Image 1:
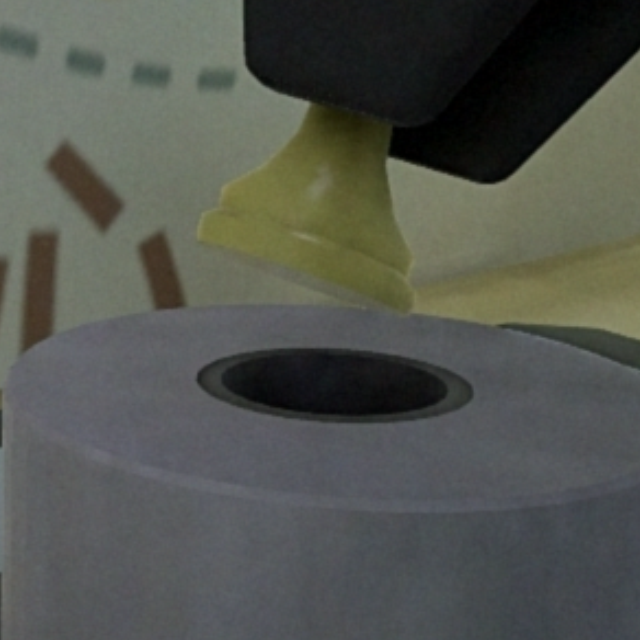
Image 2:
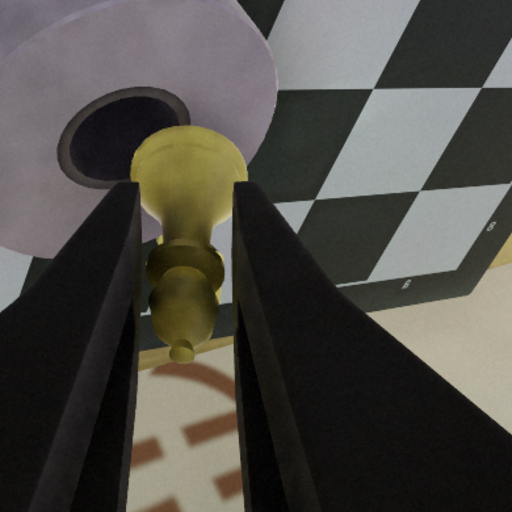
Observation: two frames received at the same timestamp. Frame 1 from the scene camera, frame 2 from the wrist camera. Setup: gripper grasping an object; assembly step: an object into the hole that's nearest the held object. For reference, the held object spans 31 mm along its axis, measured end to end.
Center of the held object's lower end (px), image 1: [300, 278]
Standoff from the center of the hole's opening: 9 mm
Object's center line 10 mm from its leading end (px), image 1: [344, 153]
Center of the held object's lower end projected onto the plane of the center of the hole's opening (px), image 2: [165, 126]
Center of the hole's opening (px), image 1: [333, 382]
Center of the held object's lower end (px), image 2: [189, 169]
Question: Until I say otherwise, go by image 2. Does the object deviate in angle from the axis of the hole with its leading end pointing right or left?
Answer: Right
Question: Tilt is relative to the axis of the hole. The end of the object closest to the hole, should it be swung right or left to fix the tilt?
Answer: It should be swung left.
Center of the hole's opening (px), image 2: [125, 139]
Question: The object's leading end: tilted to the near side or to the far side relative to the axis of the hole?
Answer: Far side
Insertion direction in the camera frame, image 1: [-0.01, 0.99, 0.14]
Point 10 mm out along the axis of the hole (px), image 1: [338, 257]
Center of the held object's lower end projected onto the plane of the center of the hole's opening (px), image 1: [296, 401]
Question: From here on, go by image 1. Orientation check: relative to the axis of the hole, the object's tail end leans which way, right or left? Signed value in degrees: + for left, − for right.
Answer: -17
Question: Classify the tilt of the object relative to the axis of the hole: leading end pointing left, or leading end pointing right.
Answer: Left
